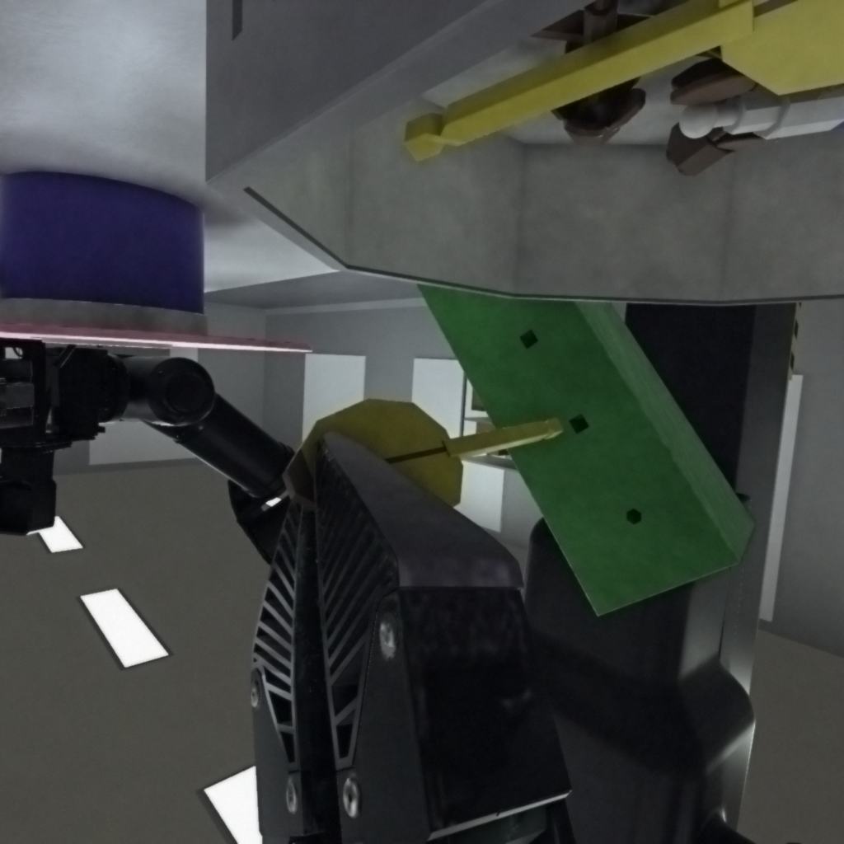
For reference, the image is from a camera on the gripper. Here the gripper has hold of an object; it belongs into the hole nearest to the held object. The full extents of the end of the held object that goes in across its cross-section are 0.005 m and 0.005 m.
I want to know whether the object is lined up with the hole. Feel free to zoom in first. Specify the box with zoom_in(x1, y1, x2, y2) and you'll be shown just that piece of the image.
zoom_in(470, 390, 600, 520)
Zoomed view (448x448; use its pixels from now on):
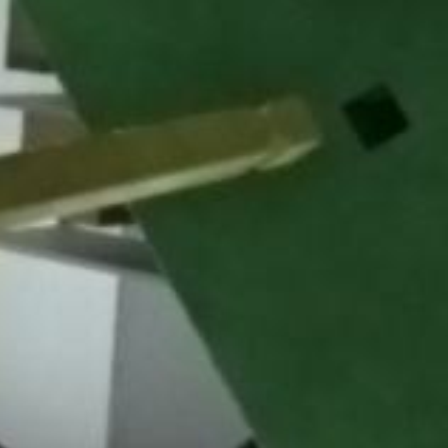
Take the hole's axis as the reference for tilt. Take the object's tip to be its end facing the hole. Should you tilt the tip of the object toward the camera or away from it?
away
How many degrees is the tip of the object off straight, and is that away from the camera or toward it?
13.2°, toward the camera
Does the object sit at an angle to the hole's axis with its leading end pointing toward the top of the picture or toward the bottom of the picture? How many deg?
Up, 1.1°
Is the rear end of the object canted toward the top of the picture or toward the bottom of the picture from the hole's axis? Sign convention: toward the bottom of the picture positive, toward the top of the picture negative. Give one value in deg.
1.1
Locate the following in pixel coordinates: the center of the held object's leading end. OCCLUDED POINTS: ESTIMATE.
(295, 129)
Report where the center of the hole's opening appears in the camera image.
(375, 116)
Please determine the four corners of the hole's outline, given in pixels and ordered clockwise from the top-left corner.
(339, 107), (384, 80), (411, 126), (366, 153)
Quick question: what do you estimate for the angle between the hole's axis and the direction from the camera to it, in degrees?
19.5°
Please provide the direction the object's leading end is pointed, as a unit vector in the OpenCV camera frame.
[0.74, -0.12, 0.67]
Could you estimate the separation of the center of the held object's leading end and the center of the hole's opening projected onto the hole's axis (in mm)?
22.3 mm
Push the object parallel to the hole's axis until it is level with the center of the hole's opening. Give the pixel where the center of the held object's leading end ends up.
(373, 115)
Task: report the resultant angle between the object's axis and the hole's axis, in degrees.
13.2°
